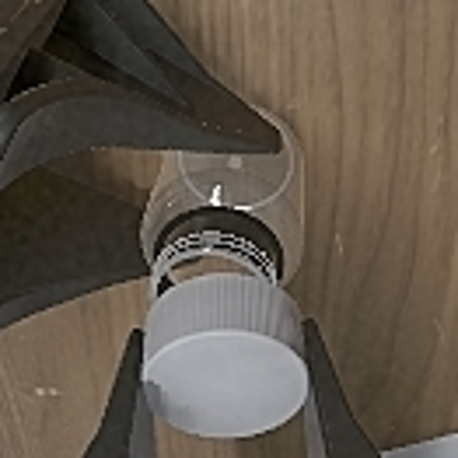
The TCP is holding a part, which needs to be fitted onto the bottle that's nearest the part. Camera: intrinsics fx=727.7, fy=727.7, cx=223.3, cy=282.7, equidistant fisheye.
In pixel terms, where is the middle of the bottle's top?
(211, 302)

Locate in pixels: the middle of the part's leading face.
(221, 328)

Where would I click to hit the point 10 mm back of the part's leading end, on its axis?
(221, 360)

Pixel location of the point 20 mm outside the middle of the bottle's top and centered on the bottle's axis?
(201, 355)

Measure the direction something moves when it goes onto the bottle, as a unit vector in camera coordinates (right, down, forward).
[0.10, -0.60, 0.79]

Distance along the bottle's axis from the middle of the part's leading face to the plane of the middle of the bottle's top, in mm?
17.3 mm

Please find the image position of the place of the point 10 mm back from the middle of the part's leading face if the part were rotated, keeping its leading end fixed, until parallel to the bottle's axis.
(216, 357)

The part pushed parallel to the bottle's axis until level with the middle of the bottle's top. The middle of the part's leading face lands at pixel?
(228, 283)

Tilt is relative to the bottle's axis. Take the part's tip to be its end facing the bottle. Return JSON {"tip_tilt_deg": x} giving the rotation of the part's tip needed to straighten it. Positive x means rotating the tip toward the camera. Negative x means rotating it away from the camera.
{"tip_tilt_deg": -4.6}

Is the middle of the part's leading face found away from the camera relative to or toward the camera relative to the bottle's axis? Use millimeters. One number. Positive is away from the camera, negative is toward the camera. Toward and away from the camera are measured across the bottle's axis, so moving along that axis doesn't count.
-6.8

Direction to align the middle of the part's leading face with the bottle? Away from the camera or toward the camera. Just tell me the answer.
Away
